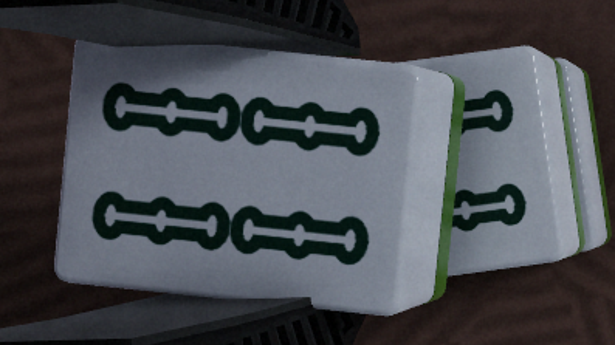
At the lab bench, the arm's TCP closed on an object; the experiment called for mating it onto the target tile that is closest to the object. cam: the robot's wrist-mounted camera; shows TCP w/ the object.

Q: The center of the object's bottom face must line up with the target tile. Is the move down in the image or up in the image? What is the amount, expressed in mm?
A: 0.5 mm up
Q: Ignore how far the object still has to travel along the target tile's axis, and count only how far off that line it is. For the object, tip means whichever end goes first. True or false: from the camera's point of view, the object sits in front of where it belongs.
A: False
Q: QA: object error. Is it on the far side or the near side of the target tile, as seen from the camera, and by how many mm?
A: Far side, 14.3 mm
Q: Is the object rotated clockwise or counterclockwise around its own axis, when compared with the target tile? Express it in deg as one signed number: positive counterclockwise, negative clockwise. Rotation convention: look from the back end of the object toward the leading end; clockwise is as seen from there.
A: -14
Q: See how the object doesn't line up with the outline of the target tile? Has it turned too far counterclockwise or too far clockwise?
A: clockwise
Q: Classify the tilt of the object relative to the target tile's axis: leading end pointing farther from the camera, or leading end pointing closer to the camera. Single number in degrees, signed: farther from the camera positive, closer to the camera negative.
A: -1
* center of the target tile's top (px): (399, 172)
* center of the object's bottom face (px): (303, 173)
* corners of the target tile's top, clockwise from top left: (231, 82), (536, 42), (566, 261), (261, 302)
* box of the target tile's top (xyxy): [231, 42, 566, 302]
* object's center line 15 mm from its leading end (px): (264, 173)
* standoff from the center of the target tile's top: 3.4 mm
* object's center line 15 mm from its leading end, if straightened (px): (266, 172)
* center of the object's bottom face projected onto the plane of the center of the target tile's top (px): (310, 173)
